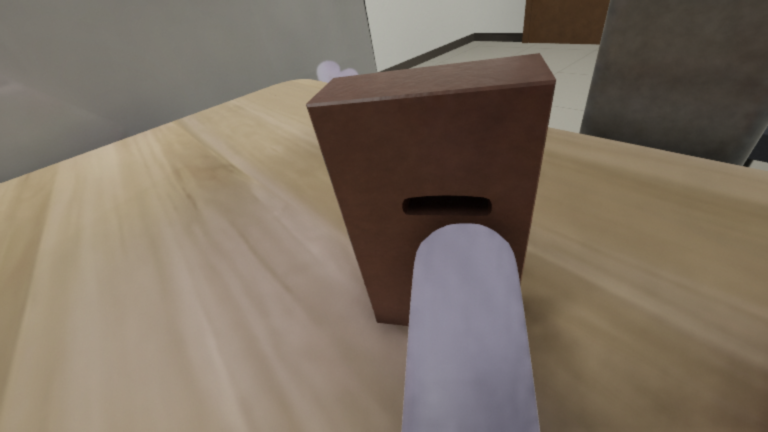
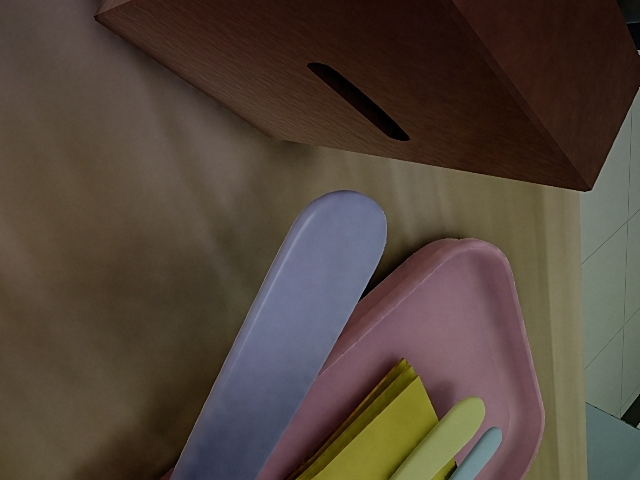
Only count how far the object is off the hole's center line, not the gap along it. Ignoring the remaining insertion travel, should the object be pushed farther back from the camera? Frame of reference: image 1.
Yes.
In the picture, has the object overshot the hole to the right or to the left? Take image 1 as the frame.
It has overshot to the right.
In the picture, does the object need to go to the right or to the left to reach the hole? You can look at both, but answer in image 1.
It needs to go to the left.
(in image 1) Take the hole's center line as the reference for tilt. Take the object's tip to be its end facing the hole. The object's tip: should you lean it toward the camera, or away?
away
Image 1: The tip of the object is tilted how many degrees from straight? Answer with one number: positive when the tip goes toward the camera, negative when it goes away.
+5°
